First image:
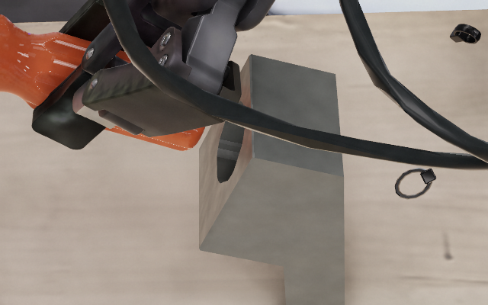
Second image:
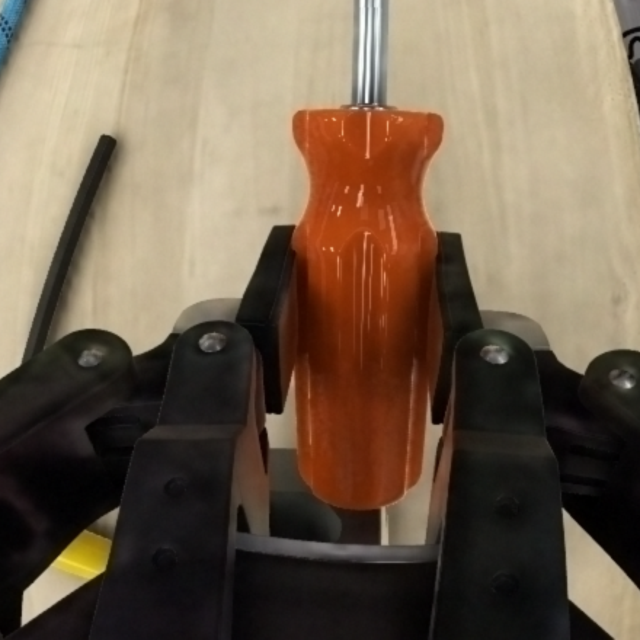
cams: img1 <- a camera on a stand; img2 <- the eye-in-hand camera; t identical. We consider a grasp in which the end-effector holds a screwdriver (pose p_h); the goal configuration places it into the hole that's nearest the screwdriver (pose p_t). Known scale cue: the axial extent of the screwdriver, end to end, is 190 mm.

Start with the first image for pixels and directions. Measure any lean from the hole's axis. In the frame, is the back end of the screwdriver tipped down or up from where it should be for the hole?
up

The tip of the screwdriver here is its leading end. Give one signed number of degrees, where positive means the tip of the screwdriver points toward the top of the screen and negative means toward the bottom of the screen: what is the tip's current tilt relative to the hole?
-4

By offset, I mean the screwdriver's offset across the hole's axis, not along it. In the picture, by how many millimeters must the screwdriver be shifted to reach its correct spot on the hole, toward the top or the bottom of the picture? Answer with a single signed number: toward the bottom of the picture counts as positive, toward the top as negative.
+7.0 mm

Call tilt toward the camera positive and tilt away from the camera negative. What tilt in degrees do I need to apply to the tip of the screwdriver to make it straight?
-2°

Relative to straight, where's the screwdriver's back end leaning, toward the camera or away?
It's leaning away from the camera.

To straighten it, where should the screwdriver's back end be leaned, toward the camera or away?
It should be leaned toward the camera.

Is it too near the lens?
No

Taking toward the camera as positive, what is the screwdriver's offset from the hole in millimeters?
-21.4 mm
